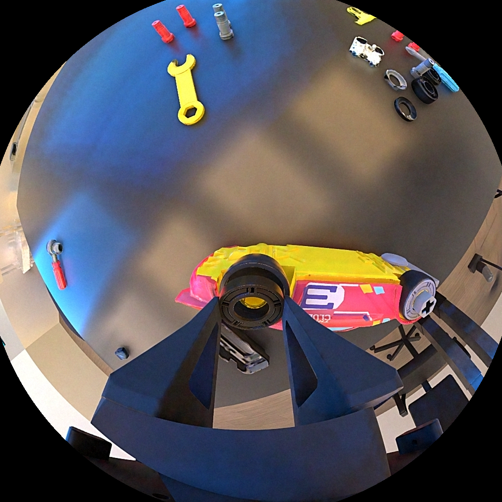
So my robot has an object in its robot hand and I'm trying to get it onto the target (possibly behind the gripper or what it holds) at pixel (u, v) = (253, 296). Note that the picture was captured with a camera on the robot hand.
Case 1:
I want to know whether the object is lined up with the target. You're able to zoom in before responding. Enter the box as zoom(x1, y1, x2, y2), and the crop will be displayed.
zoom(200, 250, 300, 350)
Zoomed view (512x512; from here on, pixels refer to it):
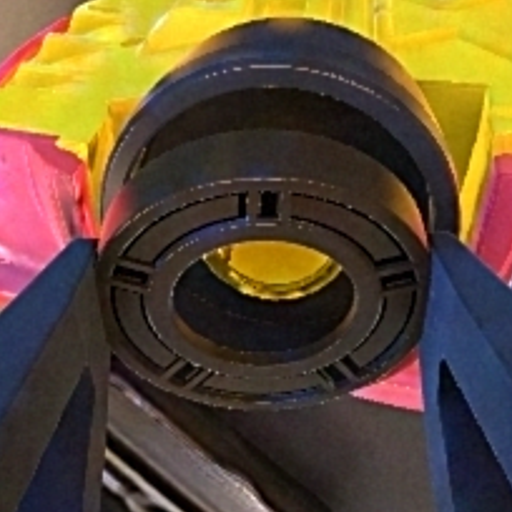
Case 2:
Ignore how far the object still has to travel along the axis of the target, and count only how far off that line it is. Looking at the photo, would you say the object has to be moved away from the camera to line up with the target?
Yes
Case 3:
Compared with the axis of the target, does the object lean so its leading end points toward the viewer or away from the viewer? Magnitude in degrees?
12.0° toward
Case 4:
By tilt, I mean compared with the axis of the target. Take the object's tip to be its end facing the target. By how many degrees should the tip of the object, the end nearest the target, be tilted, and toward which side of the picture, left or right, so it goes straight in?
8.9° to the right
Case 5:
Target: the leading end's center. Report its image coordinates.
[262, 256]
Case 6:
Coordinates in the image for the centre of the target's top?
[273, 236]
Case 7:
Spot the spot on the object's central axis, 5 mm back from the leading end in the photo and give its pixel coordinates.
[263, 287]
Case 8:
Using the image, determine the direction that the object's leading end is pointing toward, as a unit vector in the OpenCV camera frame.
[-0.01, -0.49, 0.87]
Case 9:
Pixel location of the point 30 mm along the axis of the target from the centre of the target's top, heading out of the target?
[243, 383]
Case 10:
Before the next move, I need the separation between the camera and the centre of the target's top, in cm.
12.0 cm
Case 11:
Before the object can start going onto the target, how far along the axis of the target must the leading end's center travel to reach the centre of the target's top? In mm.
8.4 mm
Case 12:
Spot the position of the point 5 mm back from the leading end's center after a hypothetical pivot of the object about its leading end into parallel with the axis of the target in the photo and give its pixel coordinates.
[258, 279]
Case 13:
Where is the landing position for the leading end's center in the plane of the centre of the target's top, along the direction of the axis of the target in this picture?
[270, 222]
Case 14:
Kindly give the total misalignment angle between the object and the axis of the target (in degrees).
14.9
